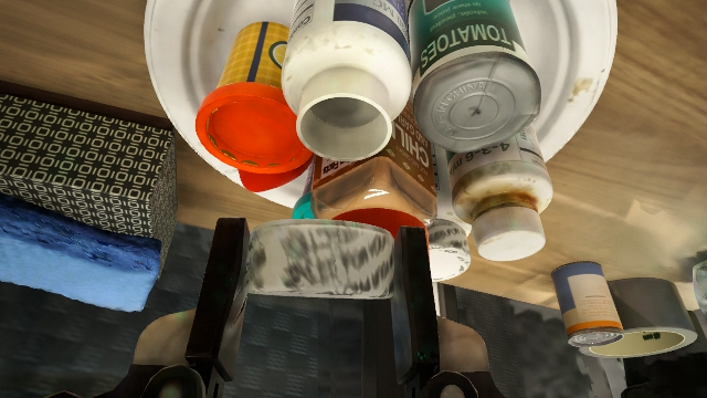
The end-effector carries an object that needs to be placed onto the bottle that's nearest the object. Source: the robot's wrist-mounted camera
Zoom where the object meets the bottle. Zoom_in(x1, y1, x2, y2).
zoom_in(170, 50, 470, 350)
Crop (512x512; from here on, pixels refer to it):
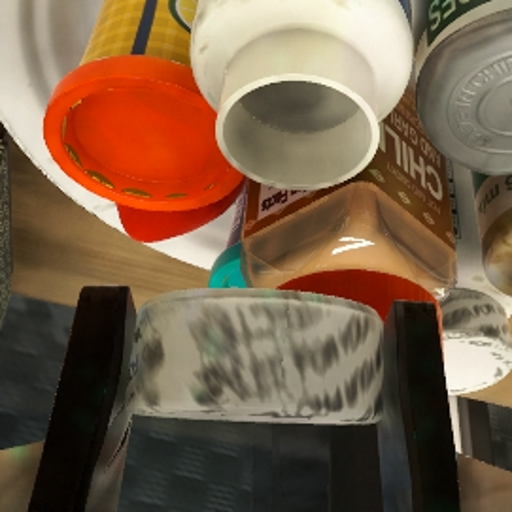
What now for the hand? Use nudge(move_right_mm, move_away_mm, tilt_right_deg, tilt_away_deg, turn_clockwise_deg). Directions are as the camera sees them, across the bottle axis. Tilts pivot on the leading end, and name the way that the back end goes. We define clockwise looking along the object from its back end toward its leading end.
nudge(4.2, -0.2, 0, -20, 0)
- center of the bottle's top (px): [297, 138]
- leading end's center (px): [263, 309]
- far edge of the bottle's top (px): [293, 191]
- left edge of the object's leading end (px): [142, 303]
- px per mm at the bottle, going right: 5.3
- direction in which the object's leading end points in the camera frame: [0.04, -0.97, 0.26]
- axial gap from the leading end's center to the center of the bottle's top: 38 mm
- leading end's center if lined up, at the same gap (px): [289, 310]
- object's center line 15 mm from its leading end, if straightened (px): [256, 396]
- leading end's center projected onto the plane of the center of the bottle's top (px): [275, 137]
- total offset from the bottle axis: 4 mm
